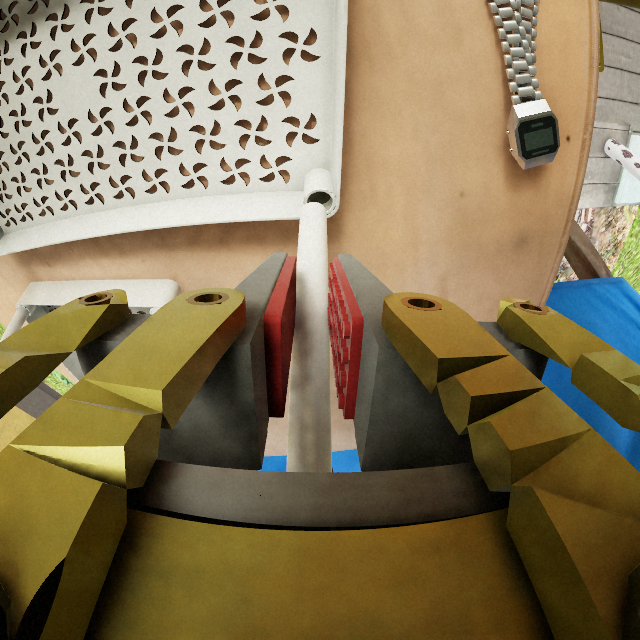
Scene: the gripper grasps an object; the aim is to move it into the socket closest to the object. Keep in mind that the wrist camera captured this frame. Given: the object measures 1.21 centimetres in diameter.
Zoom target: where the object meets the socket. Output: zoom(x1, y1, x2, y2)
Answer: zoom(270, 170, 370, 270)
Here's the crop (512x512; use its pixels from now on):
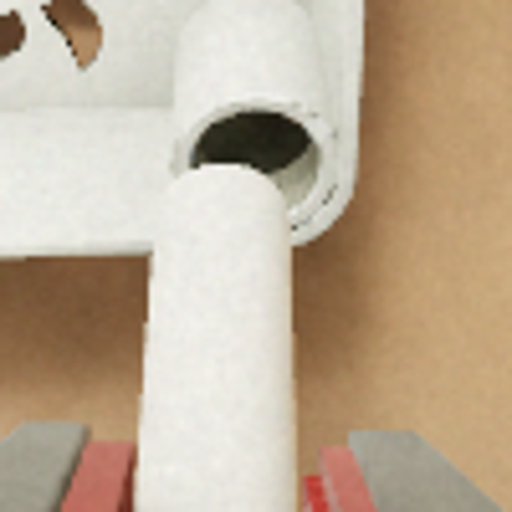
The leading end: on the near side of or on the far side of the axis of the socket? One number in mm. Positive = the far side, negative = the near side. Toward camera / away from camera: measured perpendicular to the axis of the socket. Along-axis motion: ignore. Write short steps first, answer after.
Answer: Leading end at [222, 217], socket at [255, 168]
Gap along the axis ≈ 8.5 mm
Pushed straight in, it lands at [221, 170]
Its miss has a component of 1.6 px to the far side
Scale that way ≈ 8.83 px/mm
Offset = 1.6 / 8.83 = 0.2 mm
So: 0.2
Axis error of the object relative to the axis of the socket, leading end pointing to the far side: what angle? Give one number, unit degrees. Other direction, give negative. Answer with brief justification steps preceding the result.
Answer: If it were straight, the object would be seen about 32° from end-on
It's seen about 35° from end-on
Its back end leans 35 - 32 = 3° to the far side, so its leading end points to the near side
So: -3
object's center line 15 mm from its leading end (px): [220, 317]
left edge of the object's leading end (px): [156, 218]
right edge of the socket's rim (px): [320, 166]
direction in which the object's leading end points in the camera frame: [0.00, -0.81, 0.59]
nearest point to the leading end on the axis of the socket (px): [257, 214]
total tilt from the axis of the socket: 3 degrees
